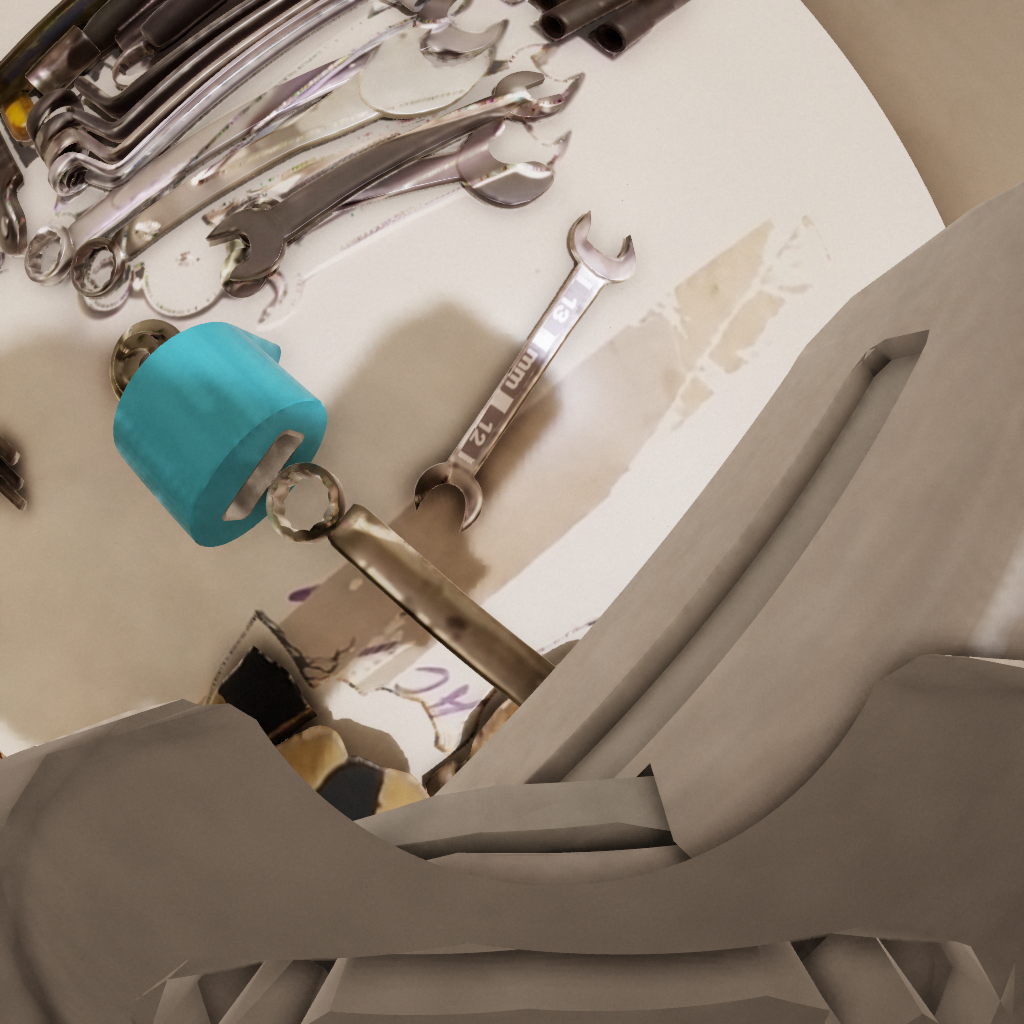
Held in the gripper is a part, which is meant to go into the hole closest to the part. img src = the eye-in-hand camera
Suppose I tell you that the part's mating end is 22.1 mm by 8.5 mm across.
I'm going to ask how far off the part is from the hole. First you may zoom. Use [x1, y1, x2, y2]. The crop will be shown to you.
[180, 390, 550, 760]
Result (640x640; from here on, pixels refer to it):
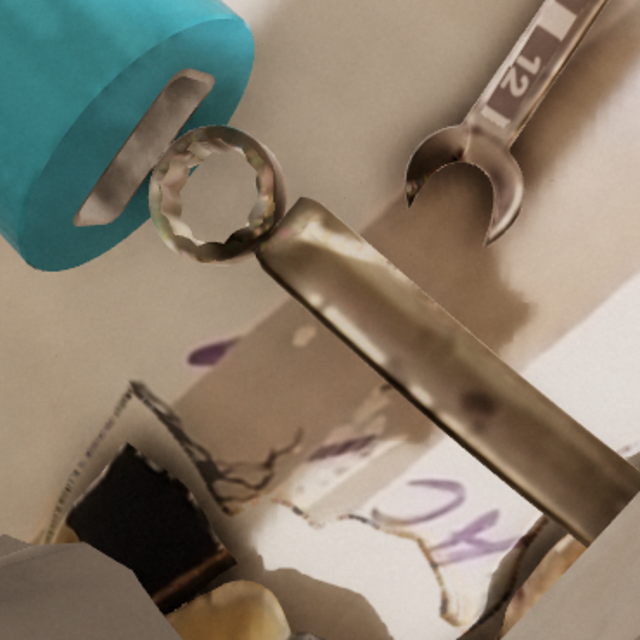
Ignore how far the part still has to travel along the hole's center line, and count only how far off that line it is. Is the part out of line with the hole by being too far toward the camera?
No
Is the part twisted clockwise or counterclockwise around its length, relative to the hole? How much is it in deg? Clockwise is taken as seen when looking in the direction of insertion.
clockwise, 8 degrees
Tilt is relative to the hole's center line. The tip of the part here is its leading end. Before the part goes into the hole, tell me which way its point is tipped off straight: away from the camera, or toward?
Away
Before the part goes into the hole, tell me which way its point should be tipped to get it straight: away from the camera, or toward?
Toward
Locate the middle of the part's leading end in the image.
[171, 154]
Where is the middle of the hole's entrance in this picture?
[143, 149]
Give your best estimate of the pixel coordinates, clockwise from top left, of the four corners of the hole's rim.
[176, 73], [213, 84], [116, 217], [73, 219]
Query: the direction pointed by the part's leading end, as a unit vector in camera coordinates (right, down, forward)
[-0.78, -0.62, 0.06]
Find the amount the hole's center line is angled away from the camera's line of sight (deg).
67 degrees
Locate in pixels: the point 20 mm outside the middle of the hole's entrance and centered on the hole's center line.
[233, 234]
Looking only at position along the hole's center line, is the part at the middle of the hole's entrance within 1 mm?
yes
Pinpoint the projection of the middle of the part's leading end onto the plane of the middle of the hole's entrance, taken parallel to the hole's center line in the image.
[169, 152]
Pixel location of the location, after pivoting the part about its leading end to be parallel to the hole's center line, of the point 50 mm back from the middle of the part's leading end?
[398, 358]
